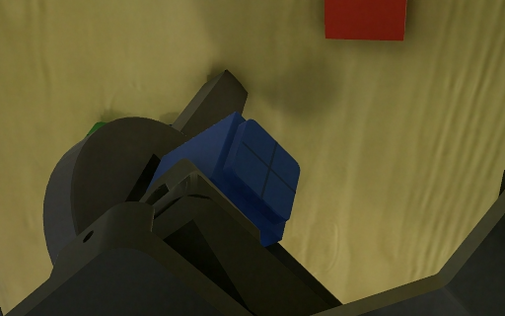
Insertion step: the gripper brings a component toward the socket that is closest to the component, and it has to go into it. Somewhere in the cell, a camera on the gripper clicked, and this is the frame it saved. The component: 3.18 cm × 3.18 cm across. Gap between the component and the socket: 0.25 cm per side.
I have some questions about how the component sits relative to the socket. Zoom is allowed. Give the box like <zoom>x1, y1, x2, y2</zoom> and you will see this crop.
<zoom>60, 26, 350, 316</zoom>
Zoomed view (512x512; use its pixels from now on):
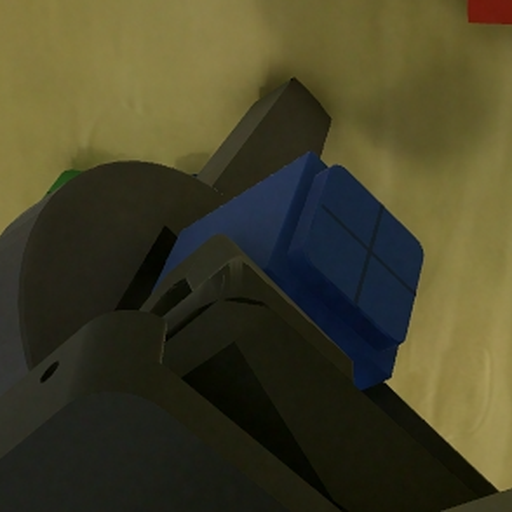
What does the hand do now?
Twist the component 4 degrees clockwise, as seen from its back end. Then slide it straight in.
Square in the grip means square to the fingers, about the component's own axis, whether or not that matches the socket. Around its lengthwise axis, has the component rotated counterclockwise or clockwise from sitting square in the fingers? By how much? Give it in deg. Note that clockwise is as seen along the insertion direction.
Counterclockwise, 1 degree
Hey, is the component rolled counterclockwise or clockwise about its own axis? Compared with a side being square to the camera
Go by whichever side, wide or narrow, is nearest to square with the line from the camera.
Counterclockwise
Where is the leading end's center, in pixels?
(212, 333)
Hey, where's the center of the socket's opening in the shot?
(194, 341)
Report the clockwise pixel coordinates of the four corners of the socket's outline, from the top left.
(165, 224), (278, 337), (226, 465), (93, 345)
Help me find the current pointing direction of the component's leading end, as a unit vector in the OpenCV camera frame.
[-0.72, 0.39, 0.58]
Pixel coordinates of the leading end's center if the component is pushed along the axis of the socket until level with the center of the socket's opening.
(194, 342)
